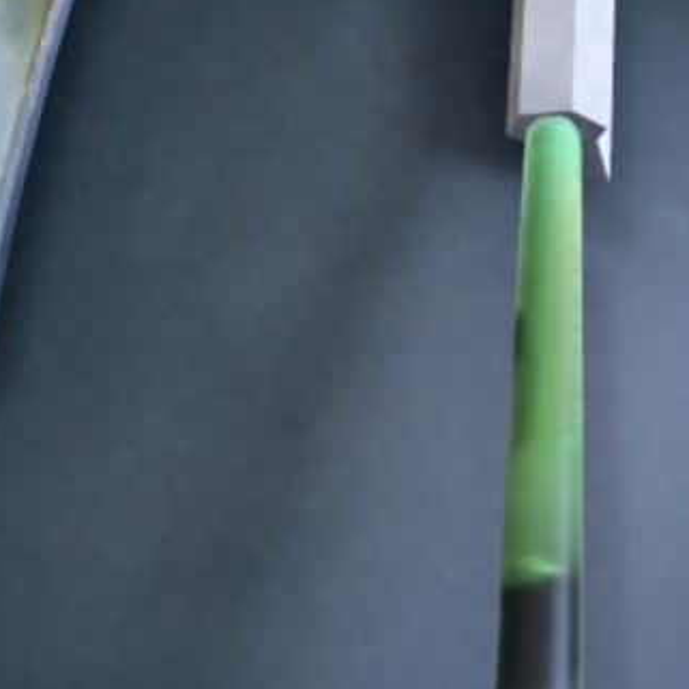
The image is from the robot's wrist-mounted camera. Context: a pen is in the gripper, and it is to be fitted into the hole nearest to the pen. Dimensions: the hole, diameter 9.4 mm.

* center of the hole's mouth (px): (557, 131)
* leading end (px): (553, 128)
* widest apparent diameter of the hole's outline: 59 px
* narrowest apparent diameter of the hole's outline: 24 px
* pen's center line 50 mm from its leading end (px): (545, 403)
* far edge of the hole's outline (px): (556, 143)
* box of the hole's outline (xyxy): [527, 119, 586, 143]
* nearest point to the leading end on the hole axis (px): (556, 150)
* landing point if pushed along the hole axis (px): (554, 108)

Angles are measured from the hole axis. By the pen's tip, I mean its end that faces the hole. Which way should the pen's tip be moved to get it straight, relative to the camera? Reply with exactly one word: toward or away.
toward

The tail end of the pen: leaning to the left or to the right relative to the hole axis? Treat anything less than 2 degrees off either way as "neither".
neither

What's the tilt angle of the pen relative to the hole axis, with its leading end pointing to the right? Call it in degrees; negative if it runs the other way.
0

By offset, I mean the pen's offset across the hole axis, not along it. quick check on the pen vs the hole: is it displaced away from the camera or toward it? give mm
toward the camera, 8.3 mm

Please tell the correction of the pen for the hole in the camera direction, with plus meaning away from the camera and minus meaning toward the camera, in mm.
+8.3 mm
